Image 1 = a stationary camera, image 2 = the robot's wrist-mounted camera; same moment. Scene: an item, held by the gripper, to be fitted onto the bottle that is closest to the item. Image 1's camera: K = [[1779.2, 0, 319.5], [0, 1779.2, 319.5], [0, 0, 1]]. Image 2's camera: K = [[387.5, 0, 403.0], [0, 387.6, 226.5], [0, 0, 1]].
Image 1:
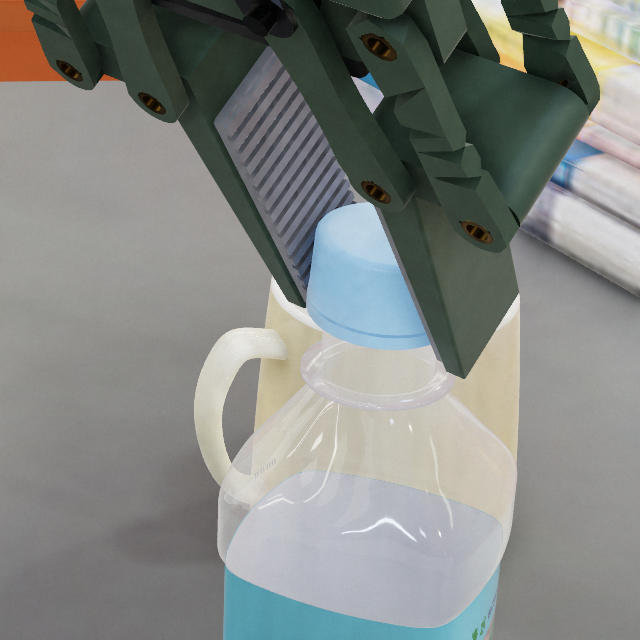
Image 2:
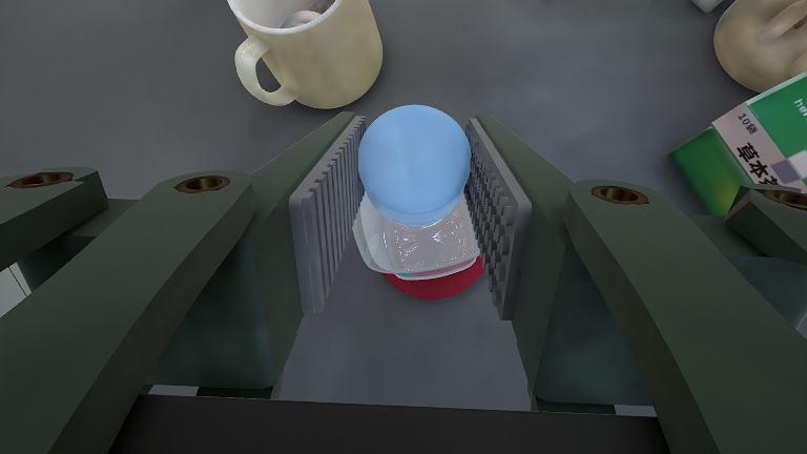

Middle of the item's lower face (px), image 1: (379, 312)
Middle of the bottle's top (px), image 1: (378, 366)
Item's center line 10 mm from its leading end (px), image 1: (385, 270)
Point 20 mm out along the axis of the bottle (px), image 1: (384, 282)
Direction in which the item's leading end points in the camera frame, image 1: [-0.10, 0.86, 0.49]
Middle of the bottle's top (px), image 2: (415, 183)
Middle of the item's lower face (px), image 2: (414, 177)
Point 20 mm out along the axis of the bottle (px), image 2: (410, 165)
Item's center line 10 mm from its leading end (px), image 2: (414, 167)
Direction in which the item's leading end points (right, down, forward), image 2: [0.03, 0.16, 0.99]
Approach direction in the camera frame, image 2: [0.10, 0.16, 0.98]
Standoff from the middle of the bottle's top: 14 mm
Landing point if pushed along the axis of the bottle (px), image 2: (417, 188)
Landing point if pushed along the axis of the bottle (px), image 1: (376, 370)
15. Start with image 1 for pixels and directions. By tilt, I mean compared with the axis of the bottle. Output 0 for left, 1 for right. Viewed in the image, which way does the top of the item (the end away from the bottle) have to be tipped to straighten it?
0
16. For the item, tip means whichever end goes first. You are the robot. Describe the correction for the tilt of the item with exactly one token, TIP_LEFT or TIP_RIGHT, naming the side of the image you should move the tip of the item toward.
TIP_RIGHT
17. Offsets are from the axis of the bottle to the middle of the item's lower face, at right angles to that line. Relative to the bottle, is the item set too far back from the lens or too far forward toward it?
Too far forward toward the lens, 2 mm.
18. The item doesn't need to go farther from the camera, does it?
Yes, it does.
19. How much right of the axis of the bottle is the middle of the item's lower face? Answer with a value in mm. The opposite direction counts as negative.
0
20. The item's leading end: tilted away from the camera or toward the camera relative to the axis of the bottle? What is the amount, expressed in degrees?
2.1° away
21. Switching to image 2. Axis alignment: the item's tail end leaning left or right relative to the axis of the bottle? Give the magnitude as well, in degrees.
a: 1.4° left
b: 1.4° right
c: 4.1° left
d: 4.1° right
d
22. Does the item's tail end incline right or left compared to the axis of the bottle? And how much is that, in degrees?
4.1° right
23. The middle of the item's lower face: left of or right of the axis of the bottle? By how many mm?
0 mm
